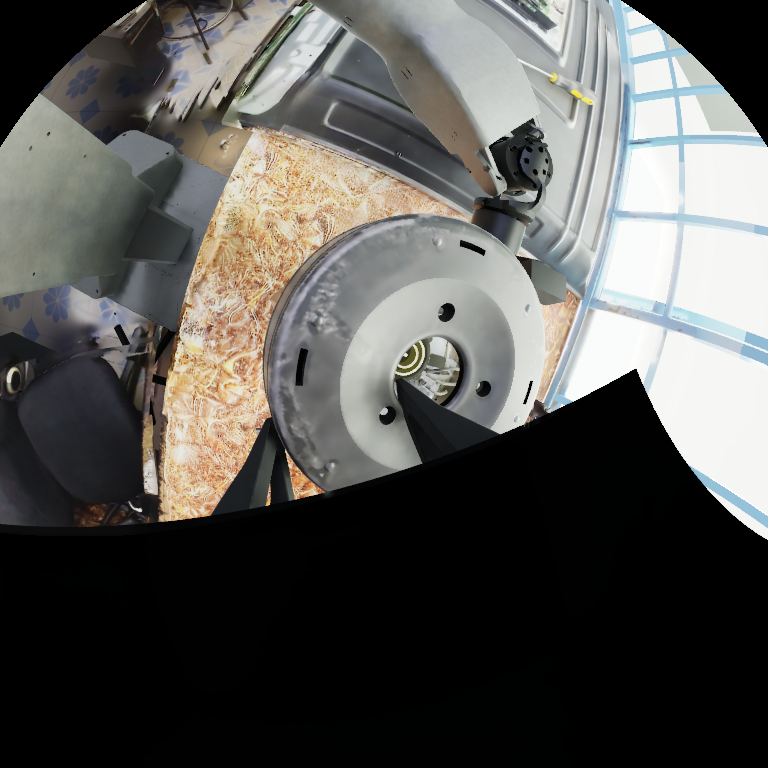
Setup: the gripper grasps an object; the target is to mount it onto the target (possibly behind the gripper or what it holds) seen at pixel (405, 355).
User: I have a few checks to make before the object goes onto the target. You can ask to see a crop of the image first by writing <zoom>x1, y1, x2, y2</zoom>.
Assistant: <zoom>140, 170, 540, 570</zoom>
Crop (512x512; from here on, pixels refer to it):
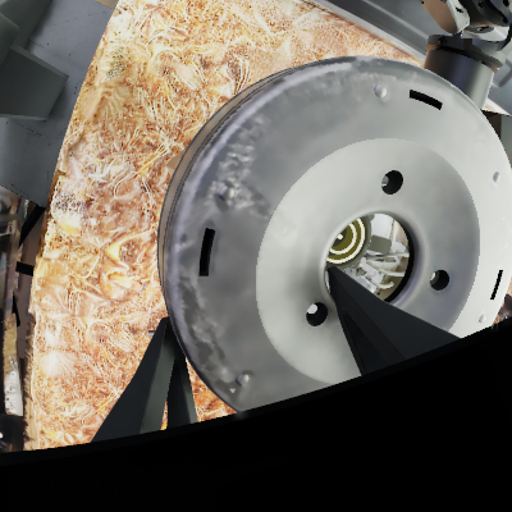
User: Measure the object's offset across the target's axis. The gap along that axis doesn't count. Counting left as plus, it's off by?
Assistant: 5.2 mm
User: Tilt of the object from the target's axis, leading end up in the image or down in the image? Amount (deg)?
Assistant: down, 1°
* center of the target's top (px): (340, 236)
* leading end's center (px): (347, 249)
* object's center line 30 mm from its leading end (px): (385, 272)
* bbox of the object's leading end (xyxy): [158, 61, 480, 403]
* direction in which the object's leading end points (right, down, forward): [-0.37, -0.32, 0.88]
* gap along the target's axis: 18.9 mm
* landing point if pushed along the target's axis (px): (329, 238)
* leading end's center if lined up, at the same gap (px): (358, 248)
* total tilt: 1°
